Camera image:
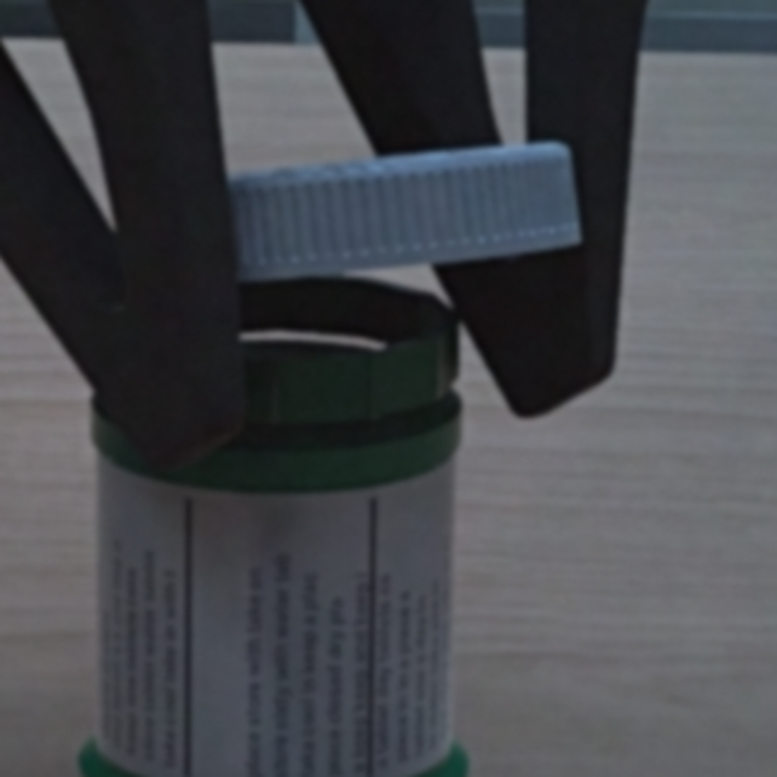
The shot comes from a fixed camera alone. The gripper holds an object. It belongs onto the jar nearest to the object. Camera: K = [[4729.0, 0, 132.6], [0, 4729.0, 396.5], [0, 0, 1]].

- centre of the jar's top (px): [277, 312]
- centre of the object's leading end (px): [363, 262]
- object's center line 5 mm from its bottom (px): [358, 209]
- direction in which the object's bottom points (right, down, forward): [0.10, 0.99, 0.06]
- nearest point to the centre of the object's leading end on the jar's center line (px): [277, 237]
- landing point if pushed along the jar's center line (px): [362, 338]
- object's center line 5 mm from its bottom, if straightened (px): [363, 210]
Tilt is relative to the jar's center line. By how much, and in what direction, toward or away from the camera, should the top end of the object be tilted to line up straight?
12° toward the camera
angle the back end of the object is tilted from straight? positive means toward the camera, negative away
-12°
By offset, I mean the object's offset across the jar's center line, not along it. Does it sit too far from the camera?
No.
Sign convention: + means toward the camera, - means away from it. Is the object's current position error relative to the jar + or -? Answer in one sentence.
The error is +.
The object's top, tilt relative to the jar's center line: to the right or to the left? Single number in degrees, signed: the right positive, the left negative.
-6
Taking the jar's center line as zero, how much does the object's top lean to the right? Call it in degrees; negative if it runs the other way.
-6
